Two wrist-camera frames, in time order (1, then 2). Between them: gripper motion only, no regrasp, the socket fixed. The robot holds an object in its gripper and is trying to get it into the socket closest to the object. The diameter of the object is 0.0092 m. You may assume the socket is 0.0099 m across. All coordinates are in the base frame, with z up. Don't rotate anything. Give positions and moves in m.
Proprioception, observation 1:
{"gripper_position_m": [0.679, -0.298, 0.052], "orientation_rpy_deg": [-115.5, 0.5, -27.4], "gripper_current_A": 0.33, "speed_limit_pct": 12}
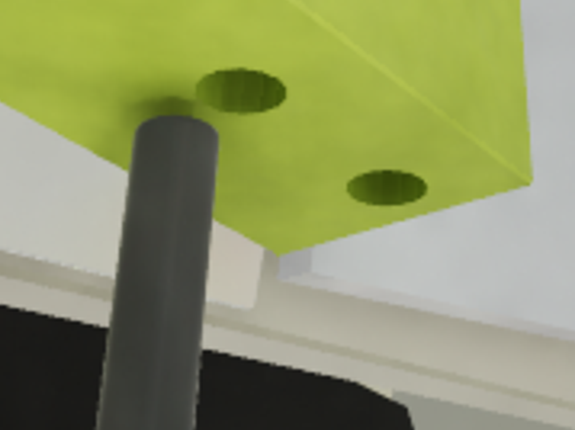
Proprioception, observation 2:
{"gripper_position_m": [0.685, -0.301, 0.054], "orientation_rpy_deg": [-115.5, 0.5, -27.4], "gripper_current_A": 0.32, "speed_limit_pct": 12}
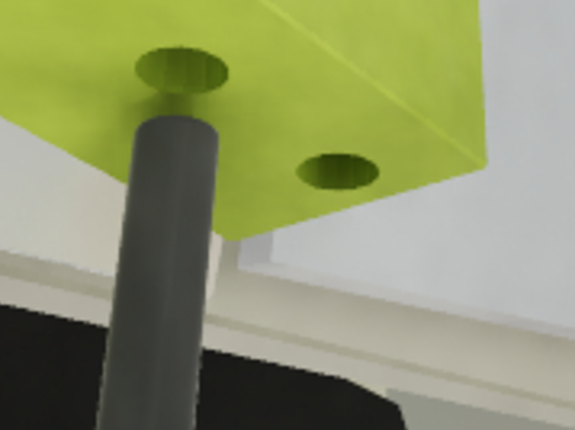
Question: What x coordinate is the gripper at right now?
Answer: 0.685
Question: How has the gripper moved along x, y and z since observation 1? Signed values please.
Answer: [0.006, -0.003, 0.002]
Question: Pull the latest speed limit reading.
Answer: 12%
